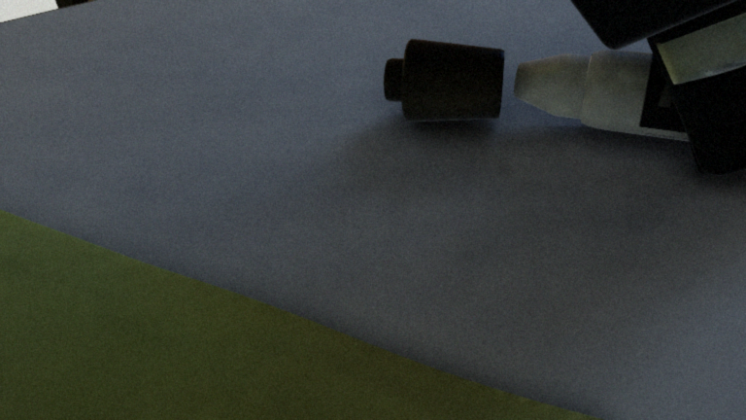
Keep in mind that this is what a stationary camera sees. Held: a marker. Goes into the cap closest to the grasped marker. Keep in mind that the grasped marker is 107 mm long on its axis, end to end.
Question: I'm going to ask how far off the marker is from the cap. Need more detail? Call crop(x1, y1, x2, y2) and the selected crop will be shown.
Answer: crop(440, 0, 690, 250)
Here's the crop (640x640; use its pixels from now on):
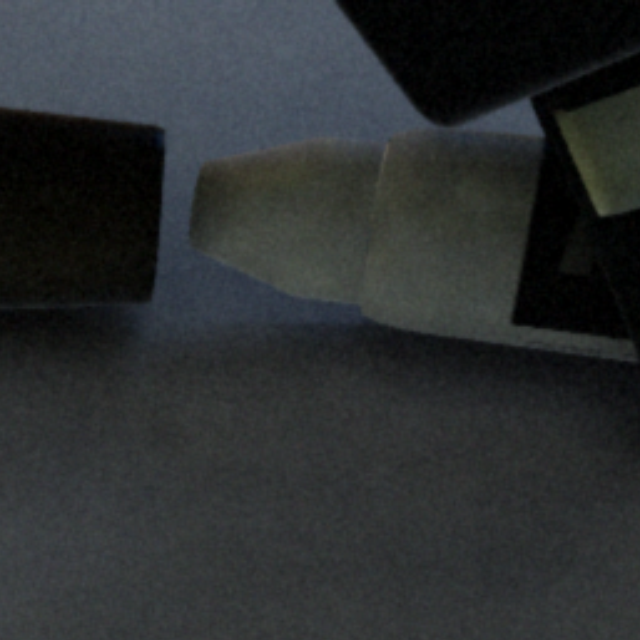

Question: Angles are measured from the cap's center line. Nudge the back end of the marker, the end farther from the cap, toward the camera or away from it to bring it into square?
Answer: Away from it

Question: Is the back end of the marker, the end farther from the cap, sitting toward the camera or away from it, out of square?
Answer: Toward the camera

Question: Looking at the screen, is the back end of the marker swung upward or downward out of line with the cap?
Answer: downward

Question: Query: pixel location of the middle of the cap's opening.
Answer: (158, 216)

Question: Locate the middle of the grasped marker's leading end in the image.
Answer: (198, 205)

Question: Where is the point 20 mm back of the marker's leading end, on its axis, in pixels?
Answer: (422, 230)

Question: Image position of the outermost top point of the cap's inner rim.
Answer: (164, 134)

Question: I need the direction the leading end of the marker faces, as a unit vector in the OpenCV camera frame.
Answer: [-0.93, -0.17, 0.32]

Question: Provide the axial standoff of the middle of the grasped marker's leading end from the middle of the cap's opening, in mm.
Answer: 3.6

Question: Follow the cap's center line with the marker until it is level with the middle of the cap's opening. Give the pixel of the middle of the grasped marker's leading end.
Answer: (159, 203)

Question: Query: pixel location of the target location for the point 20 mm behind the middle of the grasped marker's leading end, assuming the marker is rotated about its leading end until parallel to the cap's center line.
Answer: (423, 213)

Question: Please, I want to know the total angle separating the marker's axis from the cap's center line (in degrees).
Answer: 9.5
